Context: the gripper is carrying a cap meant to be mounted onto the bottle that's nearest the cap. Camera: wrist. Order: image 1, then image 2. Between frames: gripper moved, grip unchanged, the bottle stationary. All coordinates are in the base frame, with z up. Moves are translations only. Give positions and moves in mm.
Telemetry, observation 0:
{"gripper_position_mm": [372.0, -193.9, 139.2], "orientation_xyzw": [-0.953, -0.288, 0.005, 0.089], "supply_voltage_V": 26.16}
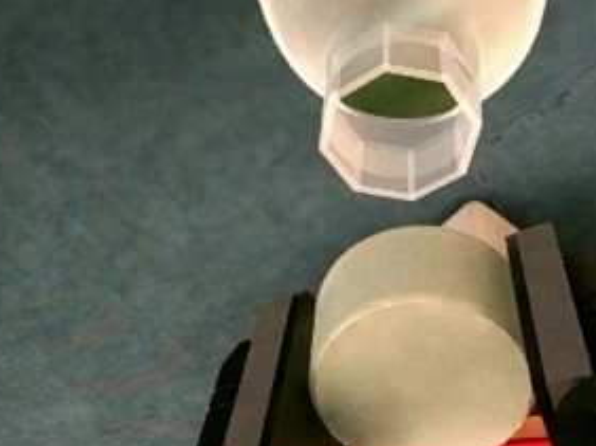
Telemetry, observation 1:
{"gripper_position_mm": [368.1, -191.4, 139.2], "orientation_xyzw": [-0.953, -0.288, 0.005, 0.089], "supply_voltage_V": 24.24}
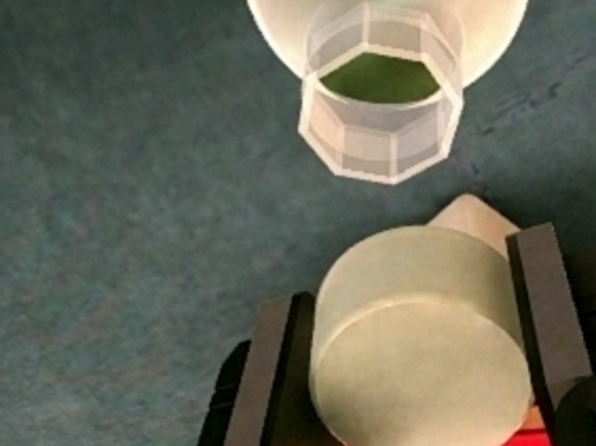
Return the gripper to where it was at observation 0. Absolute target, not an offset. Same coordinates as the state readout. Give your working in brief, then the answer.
Now at [368.1, -191.4, 139.2]
Move by [3.9, -2.5, 0.0]
x: 368.1 + 3.9 = 372.0
y: -191.4 - 2.5 = -193.9
z: 139.2 + 0.0 = 139.2
=> [372.0, -193.9, 139.2]
